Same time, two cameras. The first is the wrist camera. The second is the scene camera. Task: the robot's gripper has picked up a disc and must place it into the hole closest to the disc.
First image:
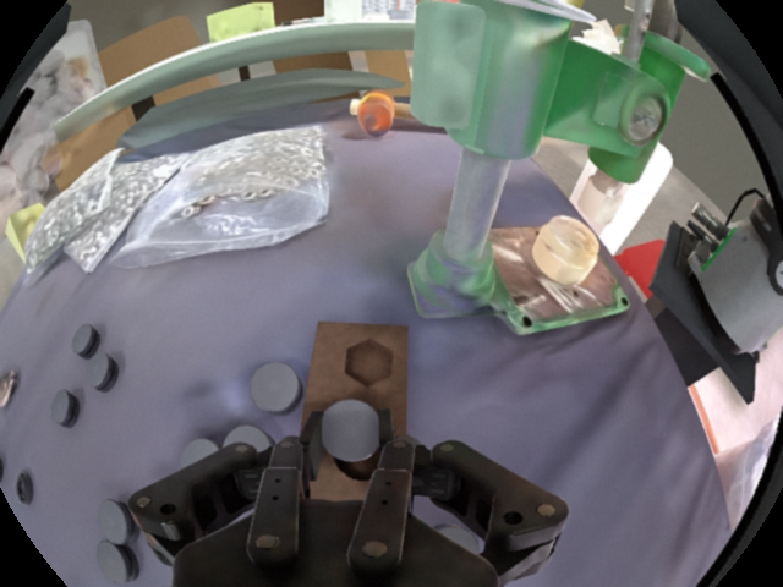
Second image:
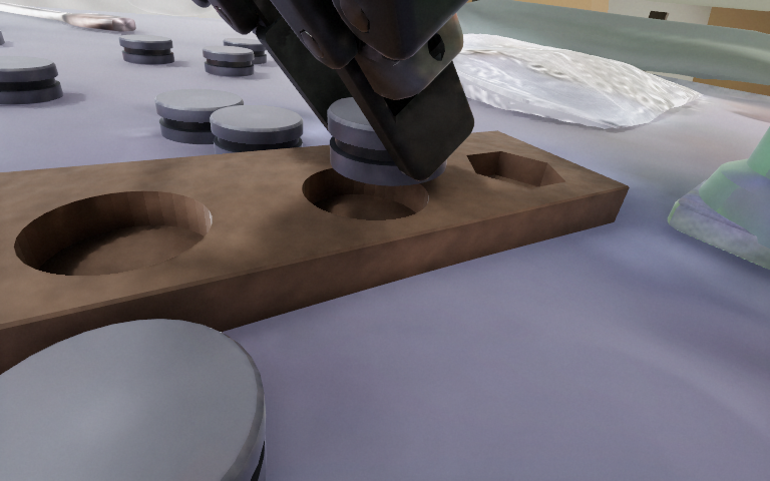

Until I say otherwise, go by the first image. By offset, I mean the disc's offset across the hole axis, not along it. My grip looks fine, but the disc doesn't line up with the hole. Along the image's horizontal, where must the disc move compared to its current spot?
To the right of it.

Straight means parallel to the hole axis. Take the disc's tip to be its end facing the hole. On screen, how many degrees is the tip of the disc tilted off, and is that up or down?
4°, up

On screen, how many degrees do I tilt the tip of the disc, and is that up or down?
4°, down

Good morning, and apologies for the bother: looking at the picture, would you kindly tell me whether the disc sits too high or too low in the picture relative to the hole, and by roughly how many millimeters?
Too high, by 10.1 mm

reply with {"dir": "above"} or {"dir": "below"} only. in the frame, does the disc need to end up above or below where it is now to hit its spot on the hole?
{"dir": "below"}
